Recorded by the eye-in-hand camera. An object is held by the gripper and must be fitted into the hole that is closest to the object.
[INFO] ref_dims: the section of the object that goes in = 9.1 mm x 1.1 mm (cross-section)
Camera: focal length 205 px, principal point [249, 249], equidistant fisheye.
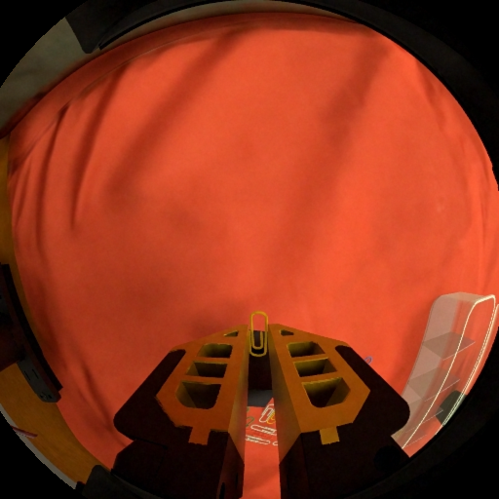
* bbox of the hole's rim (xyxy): [238, 344, 265, 356]
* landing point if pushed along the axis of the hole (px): [257, 357]
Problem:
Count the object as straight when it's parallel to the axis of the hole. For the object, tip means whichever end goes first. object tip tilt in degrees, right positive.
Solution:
11.7
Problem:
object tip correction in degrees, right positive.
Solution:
-11.7
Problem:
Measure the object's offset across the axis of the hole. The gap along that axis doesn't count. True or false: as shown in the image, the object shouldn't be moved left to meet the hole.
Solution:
False
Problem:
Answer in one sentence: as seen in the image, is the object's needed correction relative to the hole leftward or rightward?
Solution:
Its needed correction is leftward.
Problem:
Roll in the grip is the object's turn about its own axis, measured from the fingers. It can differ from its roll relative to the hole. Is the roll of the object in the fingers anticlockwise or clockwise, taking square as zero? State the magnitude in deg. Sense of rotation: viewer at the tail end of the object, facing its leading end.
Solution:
clockwise, 5.6 degrees
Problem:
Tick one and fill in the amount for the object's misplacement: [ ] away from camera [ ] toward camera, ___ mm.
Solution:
Toward camera, 3 mm
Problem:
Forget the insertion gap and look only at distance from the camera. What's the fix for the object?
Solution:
Move it away from the camera.
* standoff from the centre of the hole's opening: 2 mm
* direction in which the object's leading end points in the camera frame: [0.05, 0.88, 0.47]
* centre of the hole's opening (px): [252, 351]
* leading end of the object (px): [258, 356]
